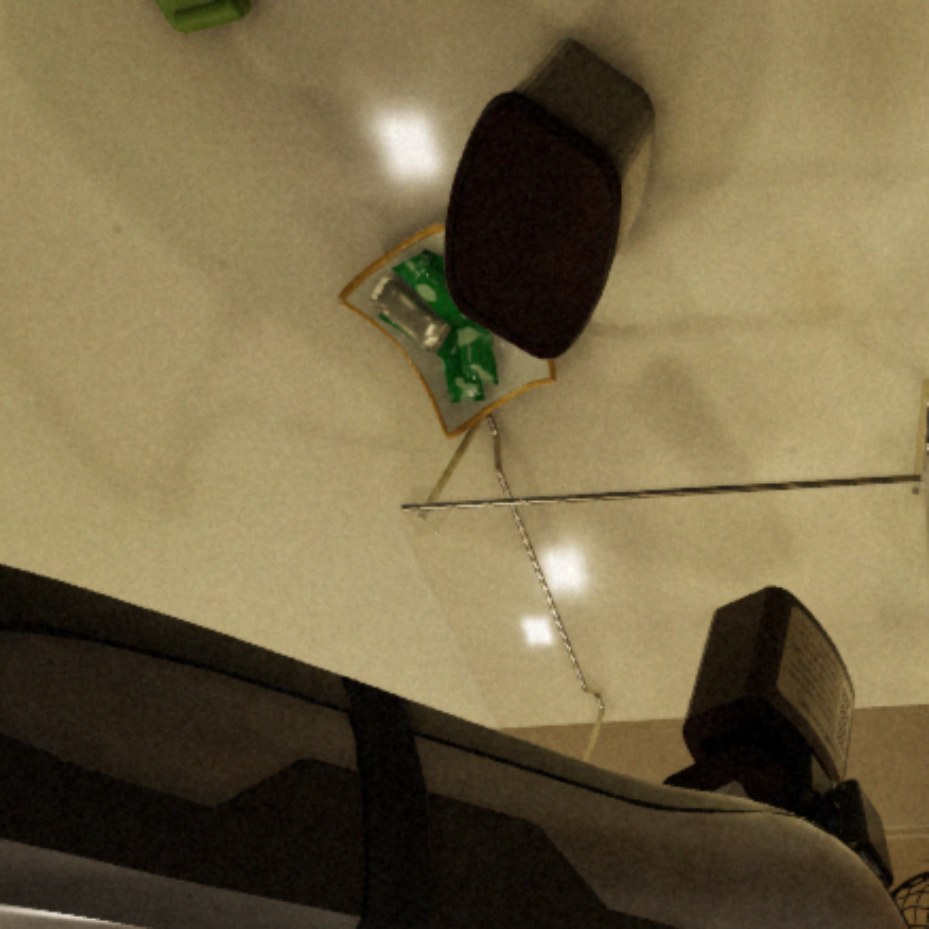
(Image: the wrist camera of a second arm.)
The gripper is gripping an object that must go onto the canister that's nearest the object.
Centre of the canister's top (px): (764, 771)
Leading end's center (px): (752, 827)
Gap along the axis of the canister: 43 mm
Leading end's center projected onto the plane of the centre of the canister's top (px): (763, 771)
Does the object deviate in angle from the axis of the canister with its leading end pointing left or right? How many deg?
10 degrees left
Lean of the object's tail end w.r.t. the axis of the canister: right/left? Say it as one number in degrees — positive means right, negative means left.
10
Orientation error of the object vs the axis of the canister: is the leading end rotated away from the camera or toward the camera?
Away
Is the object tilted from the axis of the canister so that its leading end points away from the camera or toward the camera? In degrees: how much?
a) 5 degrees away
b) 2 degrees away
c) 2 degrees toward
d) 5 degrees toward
a
